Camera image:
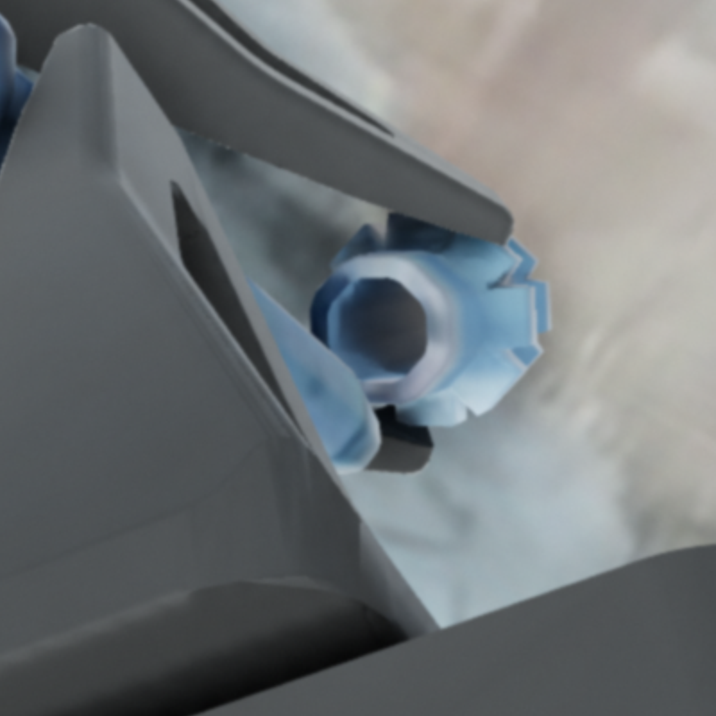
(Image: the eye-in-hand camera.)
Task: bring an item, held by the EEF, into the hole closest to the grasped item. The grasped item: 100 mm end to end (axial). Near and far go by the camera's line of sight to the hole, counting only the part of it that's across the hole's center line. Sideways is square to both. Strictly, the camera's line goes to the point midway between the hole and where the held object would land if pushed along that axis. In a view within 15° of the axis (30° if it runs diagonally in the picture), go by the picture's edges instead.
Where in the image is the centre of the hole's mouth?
(376, 330)
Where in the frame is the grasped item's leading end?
(347, 439)
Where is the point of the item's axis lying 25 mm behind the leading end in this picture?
(232, 345)
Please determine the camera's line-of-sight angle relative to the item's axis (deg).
30
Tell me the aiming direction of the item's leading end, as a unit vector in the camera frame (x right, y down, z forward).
[0.45, 0.51, 0.73]
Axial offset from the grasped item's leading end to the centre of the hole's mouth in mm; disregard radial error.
8.7 mm
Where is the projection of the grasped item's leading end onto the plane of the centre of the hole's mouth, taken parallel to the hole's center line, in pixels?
(375, 427)
